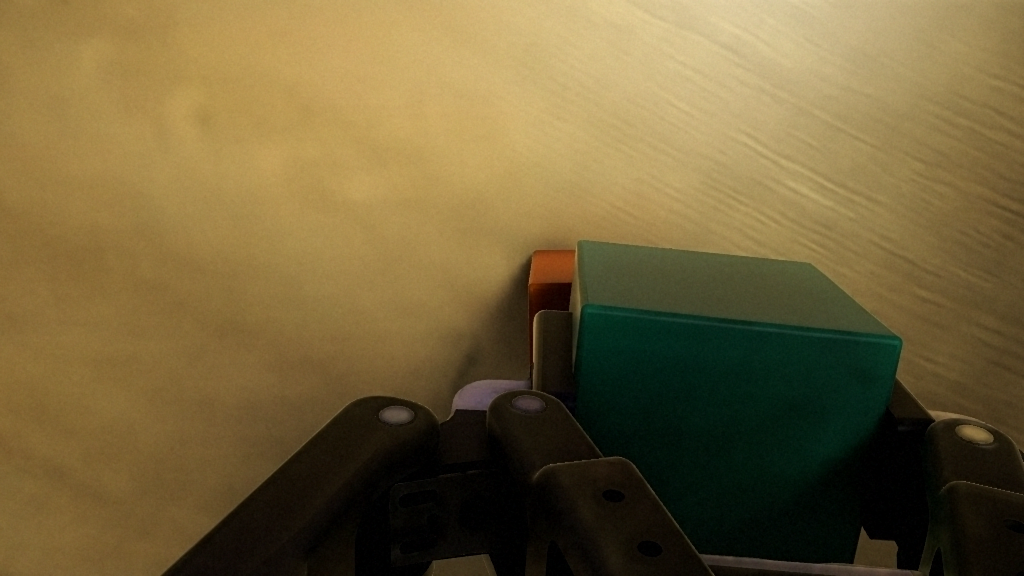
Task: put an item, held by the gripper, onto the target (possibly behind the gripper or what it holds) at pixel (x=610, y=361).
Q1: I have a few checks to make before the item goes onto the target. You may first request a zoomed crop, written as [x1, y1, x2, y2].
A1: [440, 126, 890, 576]
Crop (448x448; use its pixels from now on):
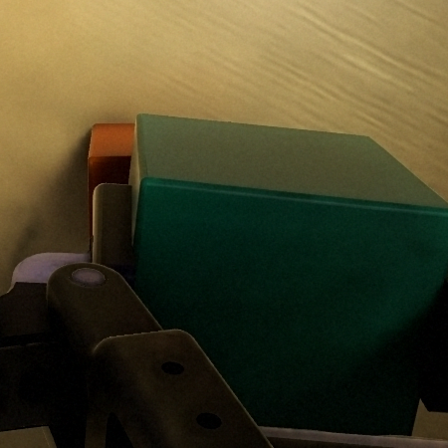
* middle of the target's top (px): [170, 234]
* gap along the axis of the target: 14.4 mm
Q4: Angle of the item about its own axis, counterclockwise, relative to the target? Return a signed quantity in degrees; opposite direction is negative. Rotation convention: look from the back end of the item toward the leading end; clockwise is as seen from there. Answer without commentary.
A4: -7
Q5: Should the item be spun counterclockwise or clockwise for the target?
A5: Counterclockwise
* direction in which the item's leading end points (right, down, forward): [0.05, -0.26, 0.97]
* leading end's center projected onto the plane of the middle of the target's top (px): [228, 215]
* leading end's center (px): [236, 235]
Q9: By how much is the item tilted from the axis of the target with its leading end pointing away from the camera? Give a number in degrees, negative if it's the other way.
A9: -1
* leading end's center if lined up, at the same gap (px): [173, 255]
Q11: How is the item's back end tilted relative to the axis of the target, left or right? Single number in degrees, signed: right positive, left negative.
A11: 0
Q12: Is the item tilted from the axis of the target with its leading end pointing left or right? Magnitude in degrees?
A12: 0°
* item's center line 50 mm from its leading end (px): [278, 340]
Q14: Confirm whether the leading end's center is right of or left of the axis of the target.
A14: right
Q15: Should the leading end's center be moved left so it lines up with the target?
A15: yes
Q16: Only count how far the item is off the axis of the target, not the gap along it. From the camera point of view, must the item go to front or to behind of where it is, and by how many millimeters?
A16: To behind, 1.1 mm
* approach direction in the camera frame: [0.06, -0.24, 0.97]
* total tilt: 1°
